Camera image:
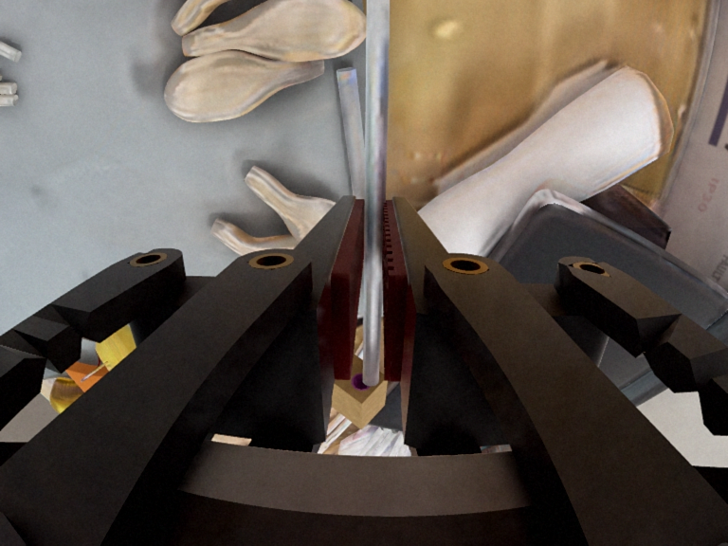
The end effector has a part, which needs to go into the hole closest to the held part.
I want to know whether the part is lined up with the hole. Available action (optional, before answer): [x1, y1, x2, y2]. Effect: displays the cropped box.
[300, 320, 420, 440]
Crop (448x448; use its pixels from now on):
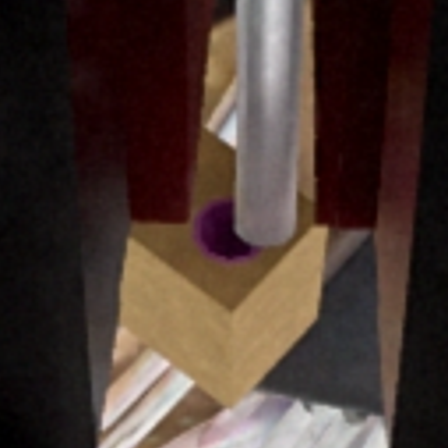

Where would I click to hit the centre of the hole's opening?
[231, 229]

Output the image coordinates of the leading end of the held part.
[265, 226]

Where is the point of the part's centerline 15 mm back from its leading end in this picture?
[267, 127]

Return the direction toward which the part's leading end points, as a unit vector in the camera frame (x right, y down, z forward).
[-0.01, 0.89, 0.45]

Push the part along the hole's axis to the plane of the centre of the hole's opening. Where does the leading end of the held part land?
[264, 255]

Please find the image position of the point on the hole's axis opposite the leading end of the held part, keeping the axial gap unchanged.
[231, 200]

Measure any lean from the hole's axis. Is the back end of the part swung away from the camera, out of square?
Yes

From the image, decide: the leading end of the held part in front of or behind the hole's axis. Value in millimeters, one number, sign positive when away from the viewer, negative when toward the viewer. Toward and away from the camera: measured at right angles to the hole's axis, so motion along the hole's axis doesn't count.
-3.5
